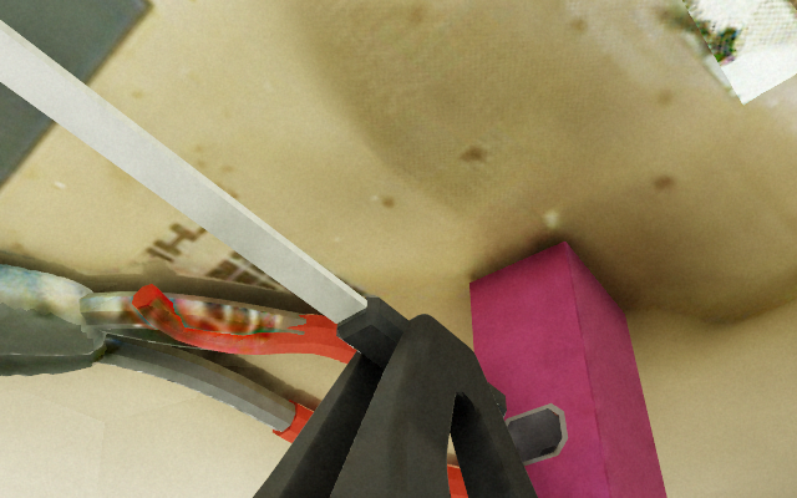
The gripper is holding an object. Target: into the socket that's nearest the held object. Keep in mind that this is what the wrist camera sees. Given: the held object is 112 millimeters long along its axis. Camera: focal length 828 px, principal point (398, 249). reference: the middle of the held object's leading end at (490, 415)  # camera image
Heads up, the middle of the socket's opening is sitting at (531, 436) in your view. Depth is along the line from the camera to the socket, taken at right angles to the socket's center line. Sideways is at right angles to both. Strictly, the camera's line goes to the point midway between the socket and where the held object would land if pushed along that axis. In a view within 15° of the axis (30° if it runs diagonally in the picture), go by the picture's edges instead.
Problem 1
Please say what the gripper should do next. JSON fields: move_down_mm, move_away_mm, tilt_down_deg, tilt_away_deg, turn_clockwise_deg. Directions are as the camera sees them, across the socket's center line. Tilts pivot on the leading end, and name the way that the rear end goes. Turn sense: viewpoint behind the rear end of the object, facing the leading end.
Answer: {"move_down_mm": -2.1, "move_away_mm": 0.3, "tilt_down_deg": -3, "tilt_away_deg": -4, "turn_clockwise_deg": 0}
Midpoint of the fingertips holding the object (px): (417, 344)
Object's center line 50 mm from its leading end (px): (298, 272)
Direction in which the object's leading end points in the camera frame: [0.65, 0.54, 0.54]
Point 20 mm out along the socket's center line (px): (477, 389)
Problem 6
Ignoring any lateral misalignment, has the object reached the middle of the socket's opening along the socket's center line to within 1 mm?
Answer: No
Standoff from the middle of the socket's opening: 13.3 mm
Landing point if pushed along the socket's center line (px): (525, 445)
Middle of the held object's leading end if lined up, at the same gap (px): (496, 405)
